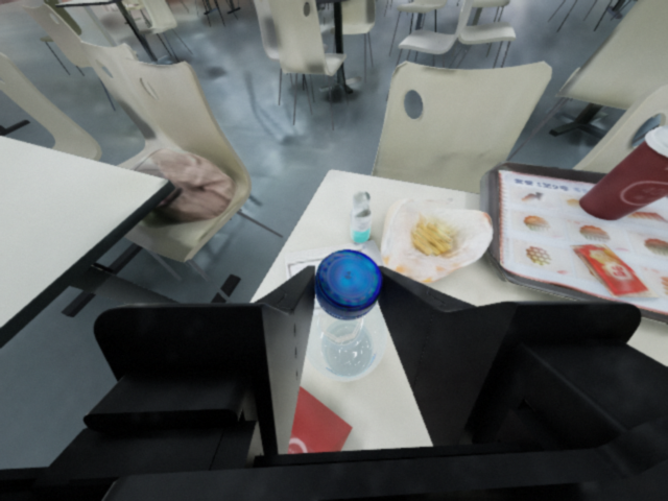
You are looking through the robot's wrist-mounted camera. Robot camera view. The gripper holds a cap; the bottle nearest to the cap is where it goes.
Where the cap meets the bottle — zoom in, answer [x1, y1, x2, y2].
[290, 190, 430, 330]
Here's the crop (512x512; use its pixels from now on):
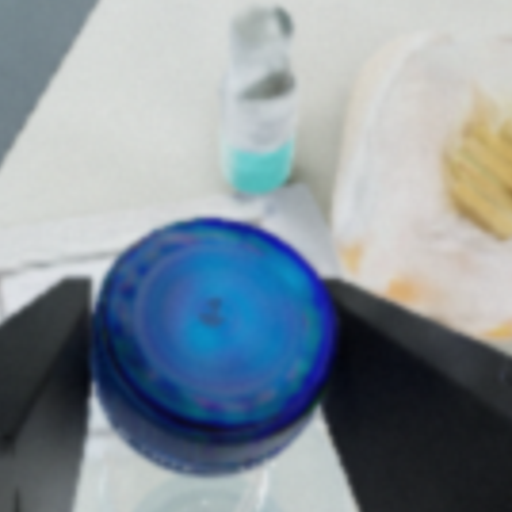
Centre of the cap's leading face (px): (204, 364)
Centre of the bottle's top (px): (182, 462)
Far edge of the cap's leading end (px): (186, 267)
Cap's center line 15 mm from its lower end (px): (217, 317)
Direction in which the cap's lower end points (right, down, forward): [-0.07, 0.55, 0.83]

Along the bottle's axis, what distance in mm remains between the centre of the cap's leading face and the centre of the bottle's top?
Unclear from nearly end-on: about 15 to 29 mm. A look from the side would settle it.
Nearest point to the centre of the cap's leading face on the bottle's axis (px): (171, 418)
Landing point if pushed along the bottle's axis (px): (209, 416)

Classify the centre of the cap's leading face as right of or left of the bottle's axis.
Right

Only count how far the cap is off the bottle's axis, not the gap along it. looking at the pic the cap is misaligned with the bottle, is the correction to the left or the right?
to the left

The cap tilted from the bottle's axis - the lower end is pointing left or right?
Left

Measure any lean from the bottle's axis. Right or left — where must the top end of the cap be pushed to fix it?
It must be pushed to the left.

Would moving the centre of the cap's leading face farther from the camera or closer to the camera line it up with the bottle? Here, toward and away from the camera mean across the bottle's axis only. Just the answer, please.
Closer

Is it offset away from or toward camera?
Away
